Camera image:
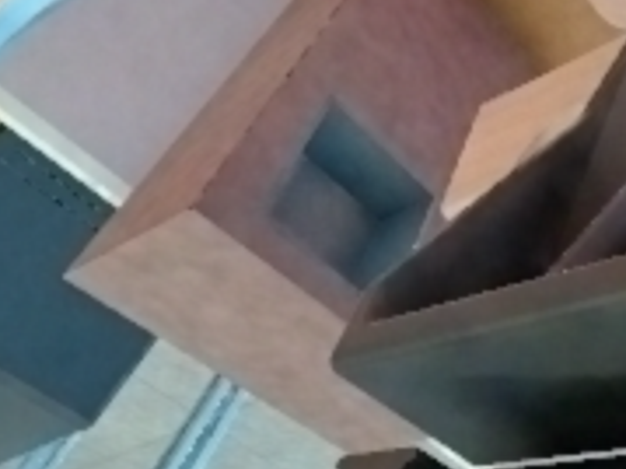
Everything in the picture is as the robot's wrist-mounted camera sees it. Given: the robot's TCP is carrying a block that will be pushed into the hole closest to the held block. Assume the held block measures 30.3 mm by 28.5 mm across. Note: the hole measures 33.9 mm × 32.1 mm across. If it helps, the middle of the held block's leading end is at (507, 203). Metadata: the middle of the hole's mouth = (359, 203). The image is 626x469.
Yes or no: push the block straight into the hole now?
No. Shift the block 12.0 mm up in the image and 2.1 mm toward the camera. Then push it straight in.
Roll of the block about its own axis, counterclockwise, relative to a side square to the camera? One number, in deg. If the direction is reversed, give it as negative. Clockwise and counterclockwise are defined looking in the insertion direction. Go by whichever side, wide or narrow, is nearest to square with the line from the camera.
34
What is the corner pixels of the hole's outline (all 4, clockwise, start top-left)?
(333, 100), (434, 196), (387, 312), (262, 213)
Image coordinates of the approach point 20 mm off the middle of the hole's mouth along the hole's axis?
(430, 170)
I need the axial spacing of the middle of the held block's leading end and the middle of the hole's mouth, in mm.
32.0 mm
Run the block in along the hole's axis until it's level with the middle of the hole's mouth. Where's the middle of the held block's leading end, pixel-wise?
(390, 252)
